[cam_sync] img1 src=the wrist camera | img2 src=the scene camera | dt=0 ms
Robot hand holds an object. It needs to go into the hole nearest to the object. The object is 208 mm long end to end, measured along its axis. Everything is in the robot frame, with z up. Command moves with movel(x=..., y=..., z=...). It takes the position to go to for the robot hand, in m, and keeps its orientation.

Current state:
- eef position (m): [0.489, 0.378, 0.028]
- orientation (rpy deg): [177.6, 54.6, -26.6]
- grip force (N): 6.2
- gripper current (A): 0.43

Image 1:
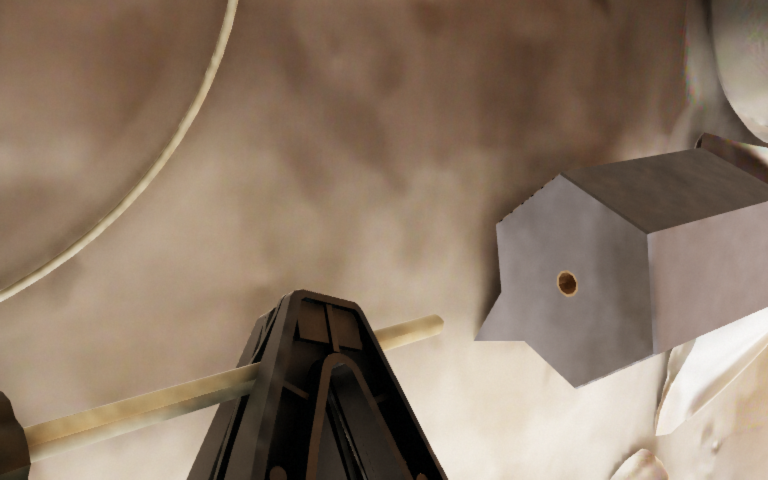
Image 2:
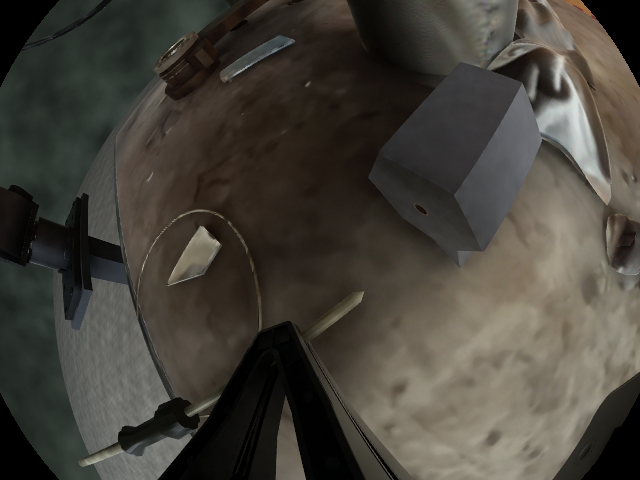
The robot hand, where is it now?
[0.489, 0.378, 0.028]
